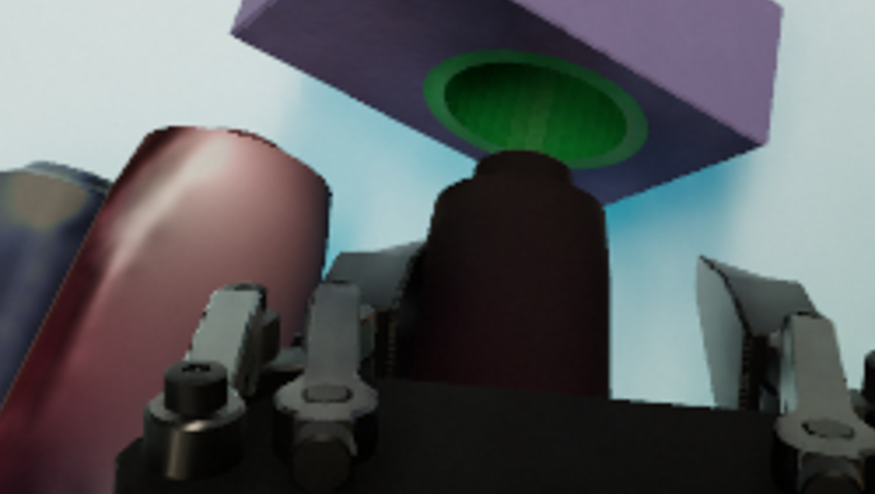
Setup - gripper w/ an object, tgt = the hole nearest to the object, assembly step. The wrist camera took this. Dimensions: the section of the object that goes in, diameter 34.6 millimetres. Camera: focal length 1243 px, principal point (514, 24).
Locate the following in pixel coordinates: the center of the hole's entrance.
(534, 113)
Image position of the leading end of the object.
(523, 169)
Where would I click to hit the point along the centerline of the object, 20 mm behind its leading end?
(516, 268)
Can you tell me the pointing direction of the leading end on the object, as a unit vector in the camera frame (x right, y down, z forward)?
[0.07, -0.83, 0.55]
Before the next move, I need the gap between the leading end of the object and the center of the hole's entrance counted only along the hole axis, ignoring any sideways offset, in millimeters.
12.2
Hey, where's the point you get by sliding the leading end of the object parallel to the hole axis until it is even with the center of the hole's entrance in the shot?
(536, 114)
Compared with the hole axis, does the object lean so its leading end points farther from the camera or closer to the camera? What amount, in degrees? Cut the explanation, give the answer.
1 degree farther
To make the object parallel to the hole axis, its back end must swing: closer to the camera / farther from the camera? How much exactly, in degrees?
1 degree farther
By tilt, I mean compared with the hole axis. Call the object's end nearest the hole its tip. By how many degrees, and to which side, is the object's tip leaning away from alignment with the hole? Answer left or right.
8 degrees, left
